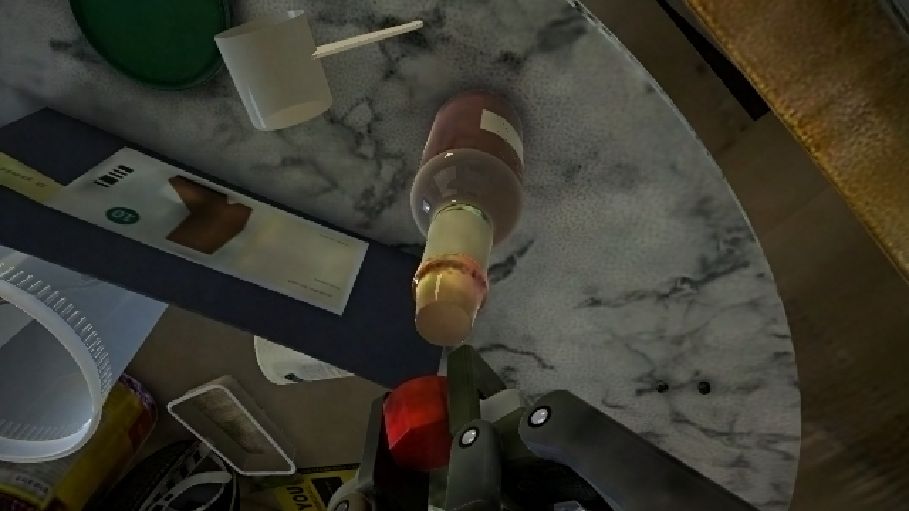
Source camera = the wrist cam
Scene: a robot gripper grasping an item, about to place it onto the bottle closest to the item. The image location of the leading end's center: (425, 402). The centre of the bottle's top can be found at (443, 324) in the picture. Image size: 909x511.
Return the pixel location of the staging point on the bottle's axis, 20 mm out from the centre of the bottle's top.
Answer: (435, 366)

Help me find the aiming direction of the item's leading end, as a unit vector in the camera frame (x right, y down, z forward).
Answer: [-0.22, -0.65, 0.72]

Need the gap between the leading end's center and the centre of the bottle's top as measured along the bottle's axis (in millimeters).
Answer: 26.8 mm

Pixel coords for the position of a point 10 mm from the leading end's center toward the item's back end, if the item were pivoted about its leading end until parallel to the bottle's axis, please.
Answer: (420, 428)

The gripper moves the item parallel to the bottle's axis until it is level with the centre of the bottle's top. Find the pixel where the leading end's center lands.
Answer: (437, 342)

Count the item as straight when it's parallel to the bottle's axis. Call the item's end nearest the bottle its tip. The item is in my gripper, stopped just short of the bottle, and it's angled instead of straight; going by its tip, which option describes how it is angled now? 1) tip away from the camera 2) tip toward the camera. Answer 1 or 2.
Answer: 2

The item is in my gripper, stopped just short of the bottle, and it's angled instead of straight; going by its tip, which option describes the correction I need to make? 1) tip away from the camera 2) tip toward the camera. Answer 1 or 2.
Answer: 1

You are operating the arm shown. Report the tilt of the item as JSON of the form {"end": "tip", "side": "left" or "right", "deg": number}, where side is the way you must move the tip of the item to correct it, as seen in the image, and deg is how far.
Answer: {"end": "tip", "side": "right", "deg": 19.8}

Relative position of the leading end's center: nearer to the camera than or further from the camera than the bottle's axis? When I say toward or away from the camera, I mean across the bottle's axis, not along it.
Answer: further

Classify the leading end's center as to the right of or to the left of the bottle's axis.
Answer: left

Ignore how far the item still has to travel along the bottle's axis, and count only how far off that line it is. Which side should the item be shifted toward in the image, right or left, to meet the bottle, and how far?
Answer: Right, 0.8 mm
